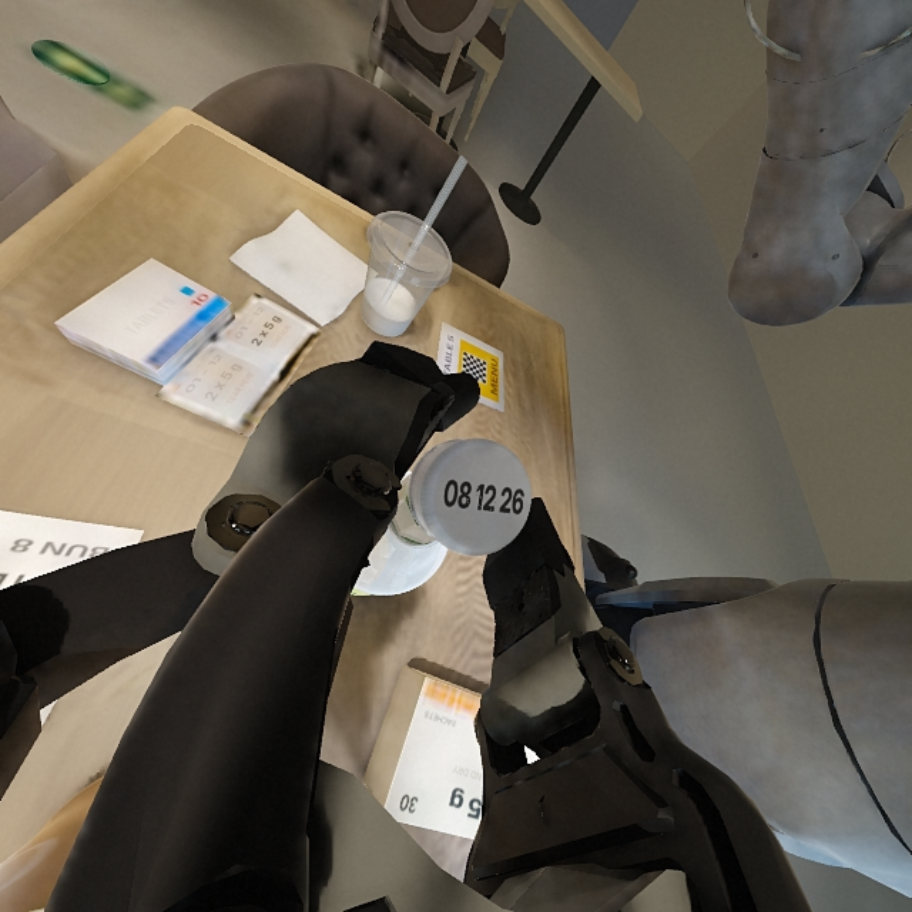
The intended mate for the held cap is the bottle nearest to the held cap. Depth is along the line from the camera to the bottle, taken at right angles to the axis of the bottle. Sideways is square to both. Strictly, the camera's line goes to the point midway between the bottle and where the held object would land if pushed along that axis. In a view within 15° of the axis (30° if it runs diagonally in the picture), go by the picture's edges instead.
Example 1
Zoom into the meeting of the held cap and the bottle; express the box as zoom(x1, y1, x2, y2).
zoom(350, 430, 540, 620)
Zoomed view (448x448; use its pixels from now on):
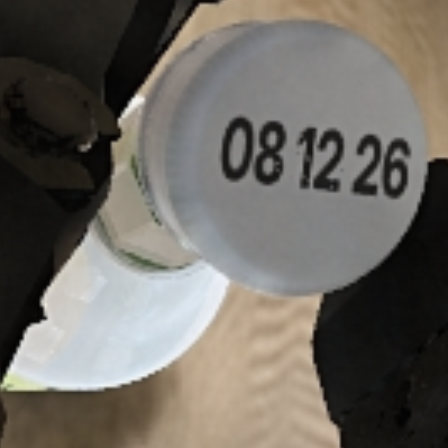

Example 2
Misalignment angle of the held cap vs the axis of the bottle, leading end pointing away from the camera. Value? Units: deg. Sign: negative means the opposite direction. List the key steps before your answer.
Leading end at [253, 142]
20 mm back along its center line: [306, 156]
If it were straight, that would be at [336, 95]
The difference has a component of 47.9 px closer to the camera
At about 7.21 px/mm, that's 47.9 / 7.21 = 6.6 mm
Its rear end leans asin(6.6 / 20) = 19° that way, so its leading end points farther from the camera
Final answer: 19

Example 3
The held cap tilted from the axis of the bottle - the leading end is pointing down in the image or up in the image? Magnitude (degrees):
up, 12°

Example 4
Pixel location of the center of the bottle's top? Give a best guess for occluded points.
[205, 164]

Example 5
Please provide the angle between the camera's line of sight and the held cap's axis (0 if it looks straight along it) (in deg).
17°

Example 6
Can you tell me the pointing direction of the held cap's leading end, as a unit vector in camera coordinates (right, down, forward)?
[-0.28, 0.03, 0.96]

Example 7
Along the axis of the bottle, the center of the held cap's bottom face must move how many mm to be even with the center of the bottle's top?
15.4 mm

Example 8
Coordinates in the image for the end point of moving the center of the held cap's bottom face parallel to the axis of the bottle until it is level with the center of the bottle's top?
[206, 168]
